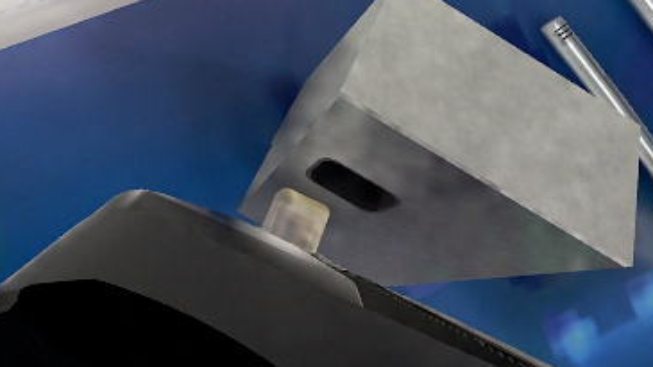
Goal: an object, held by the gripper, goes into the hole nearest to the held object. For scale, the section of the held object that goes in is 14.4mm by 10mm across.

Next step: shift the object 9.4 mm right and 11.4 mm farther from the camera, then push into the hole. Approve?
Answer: Not yet. That move goes the wrong way. Tilt the object's rear end 4° left and 4° closer to the camera, pivoting on its leading end. Shift the object 9.4 mm right and 11.4 mm closer to the camera. Then slide it straight in.
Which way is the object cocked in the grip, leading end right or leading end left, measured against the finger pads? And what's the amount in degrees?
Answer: 0°
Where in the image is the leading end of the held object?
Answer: (303, 198)
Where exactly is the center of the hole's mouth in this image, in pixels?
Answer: (350, 187)
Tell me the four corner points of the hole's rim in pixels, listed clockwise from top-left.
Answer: (305, 176), (327, 156), (402, 200), (370, 214)
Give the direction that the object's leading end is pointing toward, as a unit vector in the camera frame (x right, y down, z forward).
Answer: [0.37, -0.85, 0.38]
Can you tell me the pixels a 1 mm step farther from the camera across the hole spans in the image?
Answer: 1.8
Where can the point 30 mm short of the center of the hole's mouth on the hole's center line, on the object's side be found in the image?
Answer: (299, 309)
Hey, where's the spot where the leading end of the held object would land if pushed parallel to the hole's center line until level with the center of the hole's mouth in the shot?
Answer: (308, 188)
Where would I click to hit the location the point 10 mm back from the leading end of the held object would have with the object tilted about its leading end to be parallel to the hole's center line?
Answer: (287, 232)
